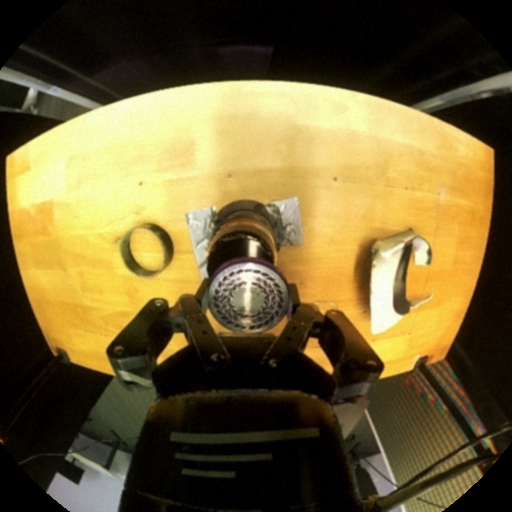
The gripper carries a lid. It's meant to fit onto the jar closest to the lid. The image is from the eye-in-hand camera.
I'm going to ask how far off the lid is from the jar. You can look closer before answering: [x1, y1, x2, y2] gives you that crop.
[190, 200, 320, 330]
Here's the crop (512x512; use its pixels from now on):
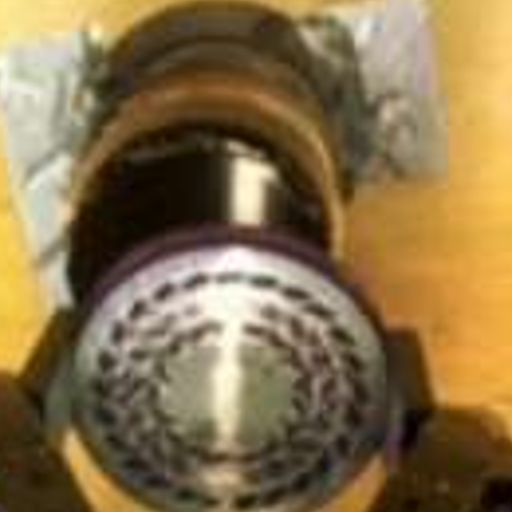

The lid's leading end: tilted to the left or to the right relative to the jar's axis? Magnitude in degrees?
0°

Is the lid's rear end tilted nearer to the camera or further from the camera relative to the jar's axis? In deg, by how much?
2° nearer

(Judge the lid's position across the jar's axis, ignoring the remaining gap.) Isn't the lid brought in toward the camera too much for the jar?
No

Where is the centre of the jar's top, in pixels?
(197, 278)

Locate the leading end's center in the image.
(230, 377)

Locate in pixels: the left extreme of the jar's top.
(64, 264)

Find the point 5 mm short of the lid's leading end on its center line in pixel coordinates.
(229, 389)

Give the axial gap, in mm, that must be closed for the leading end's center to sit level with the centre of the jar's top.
21.5 mm

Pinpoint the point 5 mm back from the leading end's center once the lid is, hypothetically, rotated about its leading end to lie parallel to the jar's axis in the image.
(229, 389)

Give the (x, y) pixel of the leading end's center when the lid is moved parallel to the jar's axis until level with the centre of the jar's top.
(232, 332)
